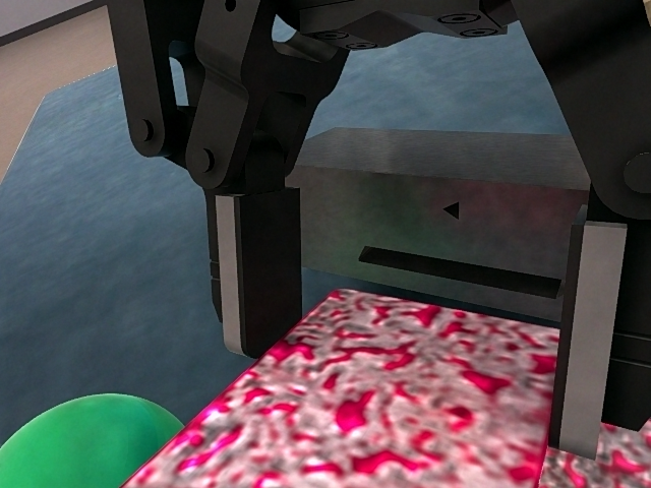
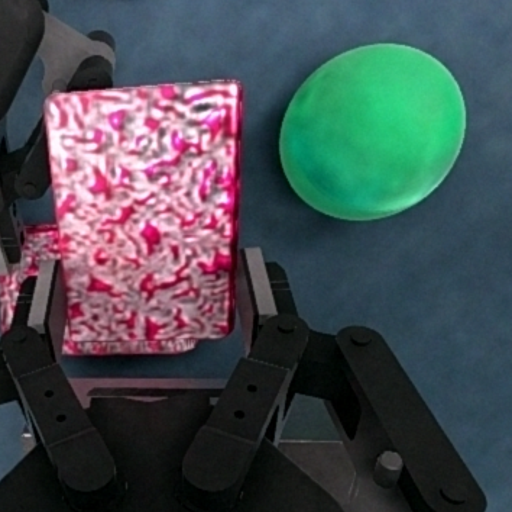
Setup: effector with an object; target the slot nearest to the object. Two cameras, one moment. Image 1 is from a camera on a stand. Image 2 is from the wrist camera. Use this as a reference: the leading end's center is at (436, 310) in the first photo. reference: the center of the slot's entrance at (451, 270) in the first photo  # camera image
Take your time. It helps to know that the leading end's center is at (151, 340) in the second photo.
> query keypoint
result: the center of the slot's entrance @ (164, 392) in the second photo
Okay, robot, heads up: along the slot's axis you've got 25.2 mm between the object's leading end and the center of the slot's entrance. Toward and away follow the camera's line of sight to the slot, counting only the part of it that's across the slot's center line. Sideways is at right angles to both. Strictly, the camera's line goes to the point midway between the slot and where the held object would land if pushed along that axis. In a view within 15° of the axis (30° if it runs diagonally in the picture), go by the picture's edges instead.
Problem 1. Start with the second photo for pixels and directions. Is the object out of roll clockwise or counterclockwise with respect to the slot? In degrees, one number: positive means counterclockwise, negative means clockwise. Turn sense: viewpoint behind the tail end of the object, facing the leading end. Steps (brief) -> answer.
Across its leading end, its midline runs from (75, 342) to (231, 337)
Matched to the slot, that would run from (75, 340) to (231, 339)
So it's rolled about 2° counterclockwise
Answer: 2

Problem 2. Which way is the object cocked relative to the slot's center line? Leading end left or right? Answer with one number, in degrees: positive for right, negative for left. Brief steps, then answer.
Leading end at (151, 340)
50 mm back along its center line: (146, 211)
If it were straight, that would be at (147, 210)
The difference has a component of 0.7 px left
At about 3.0 px/mm, that's 0.7 / 3.0 = 0.2 mm
Its tail end leans asin(0.2 / 50) = 0° that way
Answer: 0

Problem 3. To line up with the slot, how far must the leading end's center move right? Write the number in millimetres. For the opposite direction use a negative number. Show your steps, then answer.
Leading end at (151, 340), slot at (164, 392)
Gap along the axis ≈ 25.2 mm
Pushed straight in, it lands at (153, 395)
Its miss has a component of 10.9 px left
Scale that way ≈ 2.53 px/mm
Offset = 10.9 / 2.53 = 4.3 mm
Answer: 4.3

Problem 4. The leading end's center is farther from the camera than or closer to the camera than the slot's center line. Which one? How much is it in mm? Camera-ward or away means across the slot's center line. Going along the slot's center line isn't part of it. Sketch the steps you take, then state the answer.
The second photo: leading end at (151, 340), slot at (164, 392)
The first photo: leading end at (436, 310), slot at (451, 270)
Let g be the gap along the axis, d the offset away from the second photo's camera, and s the offset to the right in the second photo
s ≈ -4.3 mm
In the second photo it looks 19.7 mm out along the axis: 0.82 g + 0.57 d + 0.01 s = 19.7
In the first photo it looks 2.8 mm across the axis (right is positive): 0.52 d - 0.86 s = 2.8
Solving: g = 25.3 mm, d = -1.7 mm
Answer: 1.7 mm closer

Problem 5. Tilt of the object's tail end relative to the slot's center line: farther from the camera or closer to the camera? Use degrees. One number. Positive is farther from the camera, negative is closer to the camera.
0
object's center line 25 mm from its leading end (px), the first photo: (396, 370)
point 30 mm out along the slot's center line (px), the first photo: (413, 323)
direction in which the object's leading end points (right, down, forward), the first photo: [0.52, -0.39, 0.76]
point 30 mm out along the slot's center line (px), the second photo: (162, 326)
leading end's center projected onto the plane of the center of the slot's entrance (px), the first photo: (466, 266)
